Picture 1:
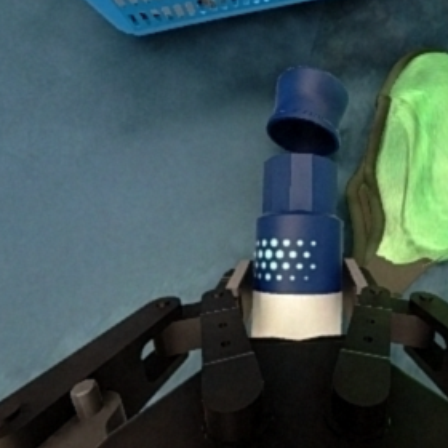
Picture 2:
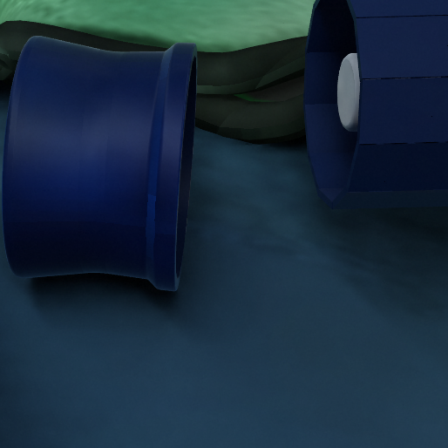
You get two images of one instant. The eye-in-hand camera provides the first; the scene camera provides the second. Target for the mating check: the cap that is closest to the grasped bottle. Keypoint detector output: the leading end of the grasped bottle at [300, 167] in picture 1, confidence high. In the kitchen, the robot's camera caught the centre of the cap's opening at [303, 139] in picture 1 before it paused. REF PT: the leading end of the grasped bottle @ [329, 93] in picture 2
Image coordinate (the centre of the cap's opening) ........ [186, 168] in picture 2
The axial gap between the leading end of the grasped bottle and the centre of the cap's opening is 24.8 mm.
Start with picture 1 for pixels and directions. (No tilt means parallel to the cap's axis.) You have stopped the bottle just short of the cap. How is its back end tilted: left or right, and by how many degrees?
Right, 11°

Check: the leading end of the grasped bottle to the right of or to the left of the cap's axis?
Right

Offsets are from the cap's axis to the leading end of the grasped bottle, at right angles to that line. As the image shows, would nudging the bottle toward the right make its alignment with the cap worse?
Yes

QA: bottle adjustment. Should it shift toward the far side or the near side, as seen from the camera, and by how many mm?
Far side, 18 mm

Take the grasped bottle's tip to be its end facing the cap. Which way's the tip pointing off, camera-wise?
Toward the camera.

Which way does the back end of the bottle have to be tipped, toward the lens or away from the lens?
Toward the lens
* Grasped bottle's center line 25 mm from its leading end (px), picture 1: [299, 210]
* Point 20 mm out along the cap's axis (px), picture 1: [296, 169]
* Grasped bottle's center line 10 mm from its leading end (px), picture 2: [385, 91]
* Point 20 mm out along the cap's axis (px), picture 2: [292, 175]
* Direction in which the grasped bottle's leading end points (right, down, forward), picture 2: [-1.00, 0.02, 0.02]
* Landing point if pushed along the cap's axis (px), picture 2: [190, 86]
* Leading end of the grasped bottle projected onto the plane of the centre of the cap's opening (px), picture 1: [309, 126]

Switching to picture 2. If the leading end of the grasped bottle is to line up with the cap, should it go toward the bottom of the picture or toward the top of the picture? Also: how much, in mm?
15 mm down

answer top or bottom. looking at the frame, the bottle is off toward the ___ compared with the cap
top
